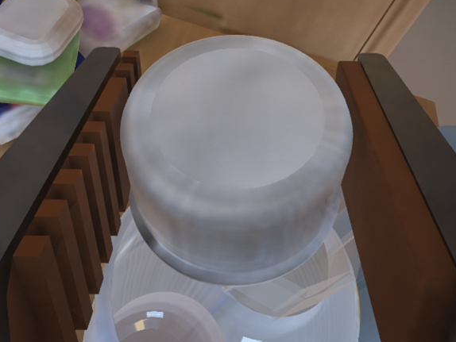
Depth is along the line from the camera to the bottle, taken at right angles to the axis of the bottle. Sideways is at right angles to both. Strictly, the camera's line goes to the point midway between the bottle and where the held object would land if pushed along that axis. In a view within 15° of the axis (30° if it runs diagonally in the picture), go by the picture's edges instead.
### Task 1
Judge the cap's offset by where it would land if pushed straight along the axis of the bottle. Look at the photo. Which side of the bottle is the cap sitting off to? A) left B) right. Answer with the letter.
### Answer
A
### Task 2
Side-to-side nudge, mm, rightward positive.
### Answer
11 mm
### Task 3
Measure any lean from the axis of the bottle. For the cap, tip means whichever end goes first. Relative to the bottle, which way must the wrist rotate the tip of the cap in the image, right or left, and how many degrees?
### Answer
Left, 12 degrees
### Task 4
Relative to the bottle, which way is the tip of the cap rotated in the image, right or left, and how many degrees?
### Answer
Right, 12 degrees
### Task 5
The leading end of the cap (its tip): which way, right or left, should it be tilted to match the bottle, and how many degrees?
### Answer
Left, 12°
